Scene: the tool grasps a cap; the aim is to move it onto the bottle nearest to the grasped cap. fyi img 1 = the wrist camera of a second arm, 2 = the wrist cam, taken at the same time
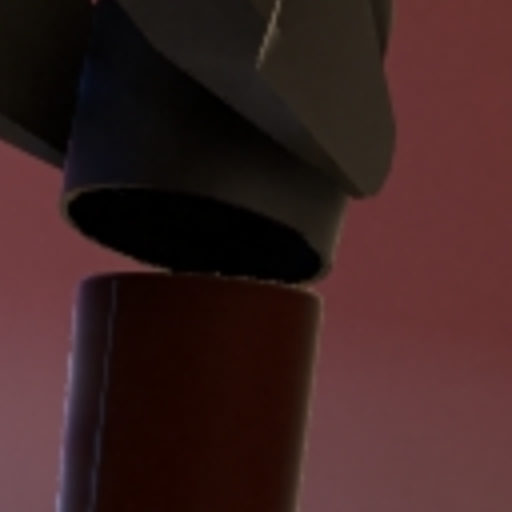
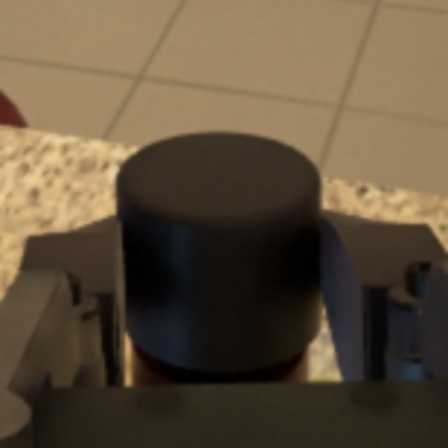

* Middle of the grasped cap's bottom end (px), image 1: (194, 240)
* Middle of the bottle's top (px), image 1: (200, 287)
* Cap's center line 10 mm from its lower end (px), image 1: (217, 134)
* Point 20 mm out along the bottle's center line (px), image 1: (223, 66)
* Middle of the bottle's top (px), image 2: (218, 324)
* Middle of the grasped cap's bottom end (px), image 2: (220, 313)
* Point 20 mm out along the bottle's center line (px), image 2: (216, 224)
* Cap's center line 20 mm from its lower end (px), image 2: (217, 196)
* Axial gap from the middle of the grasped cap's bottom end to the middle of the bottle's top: 4.2 mm
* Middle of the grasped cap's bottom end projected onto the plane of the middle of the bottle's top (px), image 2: (221, 334)
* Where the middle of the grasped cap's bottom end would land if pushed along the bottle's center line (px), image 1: (190, 285)
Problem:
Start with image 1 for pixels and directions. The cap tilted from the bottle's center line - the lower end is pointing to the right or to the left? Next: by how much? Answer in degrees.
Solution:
Left, 8°
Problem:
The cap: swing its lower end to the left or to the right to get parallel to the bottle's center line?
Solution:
Right
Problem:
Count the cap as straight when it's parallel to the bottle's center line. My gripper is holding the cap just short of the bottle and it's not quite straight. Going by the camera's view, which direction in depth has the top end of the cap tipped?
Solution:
Away from the camera
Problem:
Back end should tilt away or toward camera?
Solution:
toward
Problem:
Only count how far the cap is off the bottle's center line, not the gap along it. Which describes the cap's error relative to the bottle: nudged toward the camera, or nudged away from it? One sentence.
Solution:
It's nudged toward the camera.
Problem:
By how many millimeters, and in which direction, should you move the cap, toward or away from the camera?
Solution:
1.7 mm away from the camera
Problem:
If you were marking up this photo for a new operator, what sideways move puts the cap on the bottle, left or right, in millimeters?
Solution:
Right, 1.1 mm
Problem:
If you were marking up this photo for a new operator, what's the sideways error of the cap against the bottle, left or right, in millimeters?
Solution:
Left, 1.1 mm
